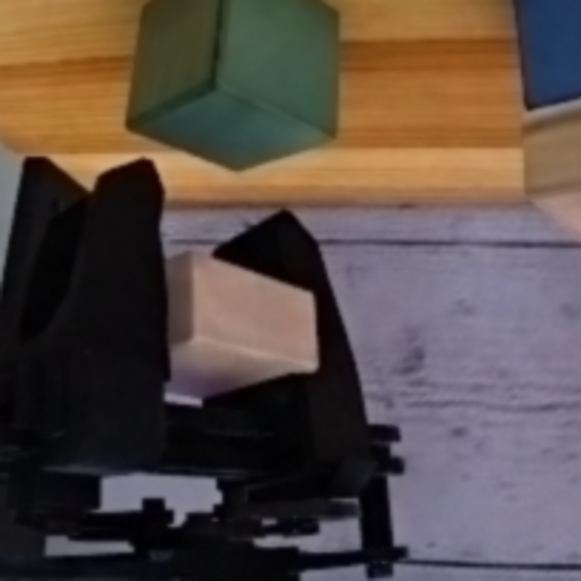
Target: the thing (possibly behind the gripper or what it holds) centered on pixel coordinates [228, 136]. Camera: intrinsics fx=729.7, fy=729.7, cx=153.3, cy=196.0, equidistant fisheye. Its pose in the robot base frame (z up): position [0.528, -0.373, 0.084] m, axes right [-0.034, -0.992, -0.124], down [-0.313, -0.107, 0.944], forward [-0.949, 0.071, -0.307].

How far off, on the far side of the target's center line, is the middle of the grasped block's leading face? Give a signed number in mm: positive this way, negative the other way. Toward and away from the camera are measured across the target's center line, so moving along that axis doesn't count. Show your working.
Leading end at [195, 293], target at [228, 136]
Gap along the axis ≈ 30.5 mm
Pushed straight on, it lands at [213, 133]
Its miss has a component of 1.5 px towards the camera
Scale that way ≈ 2.11 px/mm
Offset = 1.5 / 2.11 = 0.7 mm
Answer: -0.7

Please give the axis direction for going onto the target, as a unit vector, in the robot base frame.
[0.00, 0.00, -1.00]

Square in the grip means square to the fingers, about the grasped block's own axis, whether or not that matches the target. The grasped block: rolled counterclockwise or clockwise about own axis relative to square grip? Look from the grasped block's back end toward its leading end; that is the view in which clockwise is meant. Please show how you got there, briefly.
Across its leading end, its midline runs from [129, 273] to [252, 311]
Square in the fingers, that would run from [122, 276] to [259, 308]
So it's rolled about 8° clockwise
Answer: Clockwise

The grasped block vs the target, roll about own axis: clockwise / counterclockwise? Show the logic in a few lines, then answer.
Across its leading end, its midline runs from [129, 273] to [252, 311]
Matched to the target, that would run from [123, 275] to [258, 309]
So it's rolled about 6° clockwise
Answer: Clockwise

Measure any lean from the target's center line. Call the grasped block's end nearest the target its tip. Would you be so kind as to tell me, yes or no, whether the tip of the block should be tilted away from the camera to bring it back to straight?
No

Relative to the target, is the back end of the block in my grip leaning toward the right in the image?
Yes

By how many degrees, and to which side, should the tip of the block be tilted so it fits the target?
7° to the right

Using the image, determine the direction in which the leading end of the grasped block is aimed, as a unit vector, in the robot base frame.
[-0.16, 0.13, -0.98]

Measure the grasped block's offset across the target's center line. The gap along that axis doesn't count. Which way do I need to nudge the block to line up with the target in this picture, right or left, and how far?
Right, 2.9 mm
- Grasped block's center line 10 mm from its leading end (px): [196, 349]
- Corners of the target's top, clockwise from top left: [119, 130], [216, 84], [340, 143], [237, 175]
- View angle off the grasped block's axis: 70°
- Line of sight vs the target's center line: 67°
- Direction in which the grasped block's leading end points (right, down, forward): [0.00, -0.89, 0.46]
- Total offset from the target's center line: 3.0 mm
